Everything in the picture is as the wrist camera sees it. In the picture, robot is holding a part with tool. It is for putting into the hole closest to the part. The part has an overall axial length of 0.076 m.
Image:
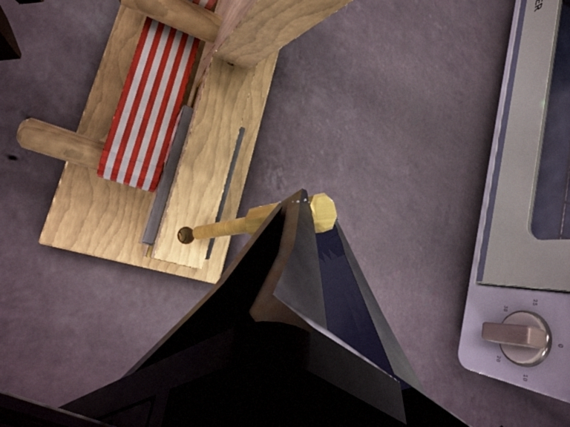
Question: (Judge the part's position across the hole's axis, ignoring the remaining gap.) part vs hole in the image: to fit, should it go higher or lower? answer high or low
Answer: low
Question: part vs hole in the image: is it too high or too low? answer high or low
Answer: high
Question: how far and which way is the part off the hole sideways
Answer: 4 mm right
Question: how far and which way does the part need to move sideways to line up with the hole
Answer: 4 mm left
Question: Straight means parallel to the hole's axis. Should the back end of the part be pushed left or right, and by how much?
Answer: Left, 19°
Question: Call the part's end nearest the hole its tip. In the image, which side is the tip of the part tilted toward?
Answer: Left
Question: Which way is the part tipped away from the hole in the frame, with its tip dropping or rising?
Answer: dropping
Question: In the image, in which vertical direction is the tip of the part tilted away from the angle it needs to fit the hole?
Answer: Down
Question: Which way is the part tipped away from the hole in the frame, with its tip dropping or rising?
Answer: dropping
